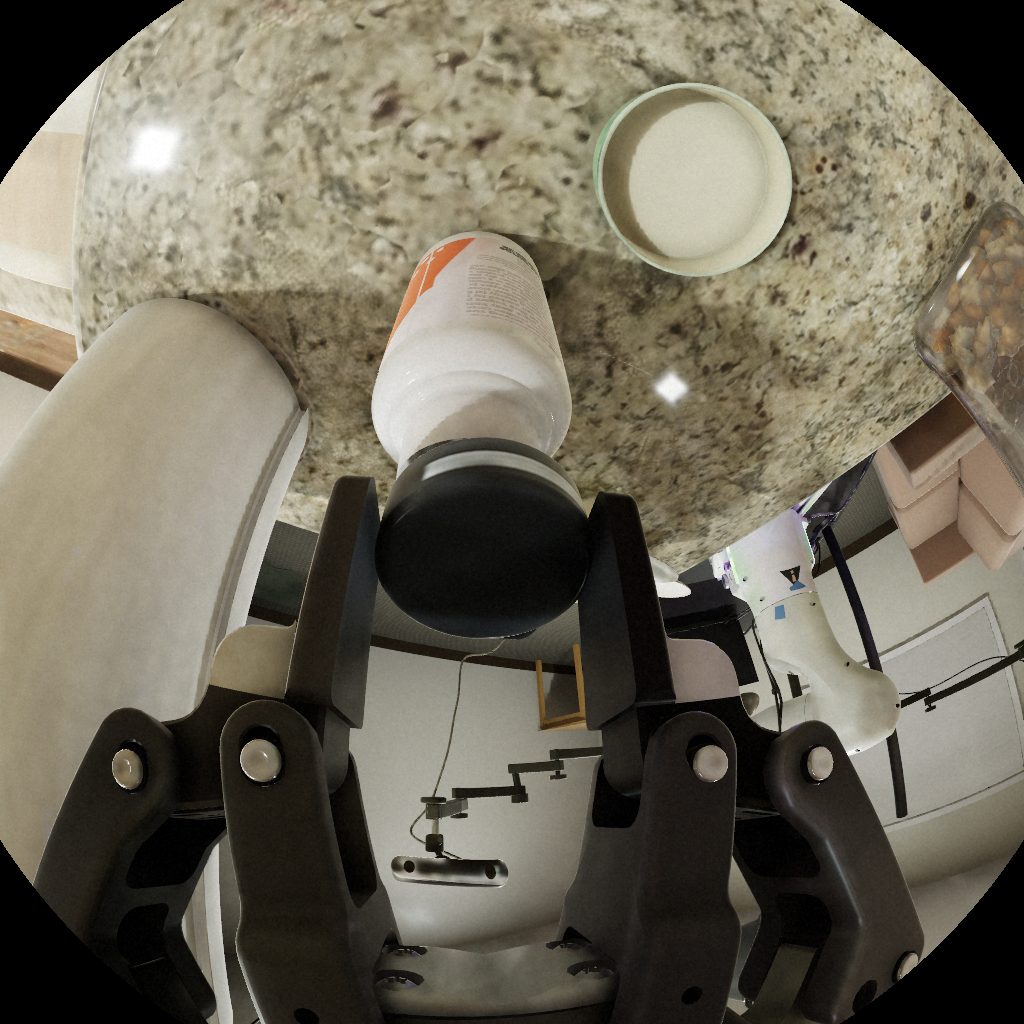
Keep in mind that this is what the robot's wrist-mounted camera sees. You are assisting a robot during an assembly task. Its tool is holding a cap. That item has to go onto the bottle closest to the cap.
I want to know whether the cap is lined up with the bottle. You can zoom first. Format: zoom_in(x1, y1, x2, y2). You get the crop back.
zoom_in(350, 380, 650, 680)
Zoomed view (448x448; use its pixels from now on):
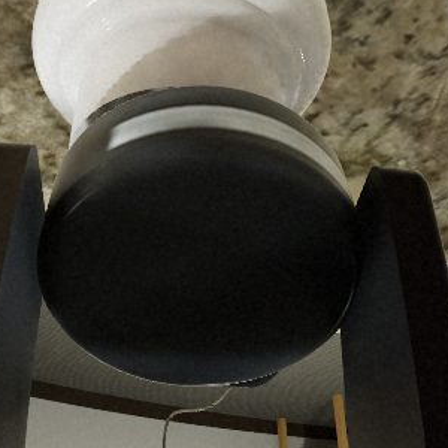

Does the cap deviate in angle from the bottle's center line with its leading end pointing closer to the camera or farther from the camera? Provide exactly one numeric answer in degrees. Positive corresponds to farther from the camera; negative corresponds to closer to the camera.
18

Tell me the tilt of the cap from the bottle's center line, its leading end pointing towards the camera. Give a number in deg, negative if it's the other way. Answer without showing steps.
-18

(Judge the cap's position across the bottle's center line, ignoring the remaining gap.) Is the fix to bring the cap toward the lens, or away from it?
Toward the lens, 1 mm.

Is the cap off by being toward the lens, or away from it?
Away from the lens, 1 mm.

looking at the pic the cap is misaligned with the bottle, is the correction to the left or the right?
to the left

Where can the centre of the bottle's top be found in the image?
[178, 166]

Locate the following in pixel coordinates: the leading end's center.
[200, 218]

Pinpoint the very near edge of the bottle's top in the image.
[177, 85]

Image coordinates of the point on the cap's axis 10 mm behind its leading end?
[202, 268]

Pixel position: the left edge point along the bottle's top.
[68, 167]

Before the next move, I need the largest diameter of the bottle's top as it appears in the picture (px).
221 px

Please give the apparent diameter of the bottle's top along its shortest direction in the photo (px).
140 px

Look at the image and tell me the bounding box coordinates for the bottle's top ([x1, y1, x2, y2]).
[68, 87, 289, 227]

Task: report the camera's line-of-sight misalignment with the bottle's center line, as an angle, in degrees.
52°

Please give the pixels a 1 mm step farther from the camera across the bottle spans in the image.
4.4

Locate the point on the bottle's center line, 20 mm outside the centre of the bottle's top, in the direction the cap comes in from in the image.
[177, 293]

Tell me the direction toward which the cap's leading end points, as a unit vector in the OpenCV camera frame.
[-0.07, -0.59, 0.80]

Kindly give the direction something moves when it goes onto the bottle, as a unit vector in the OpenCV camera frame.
[-0.05, -0.81, 0.58]

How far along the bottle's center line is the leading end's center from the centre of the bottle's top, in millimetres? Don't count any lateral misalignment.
8 mm

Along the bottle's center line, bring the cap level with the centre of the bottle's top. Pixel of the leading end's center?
[199, 169]

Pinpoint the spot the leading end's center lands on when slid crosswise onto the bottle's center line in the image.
[178, 215]

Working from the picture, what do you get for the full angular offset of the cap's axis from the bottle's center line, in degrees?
18°
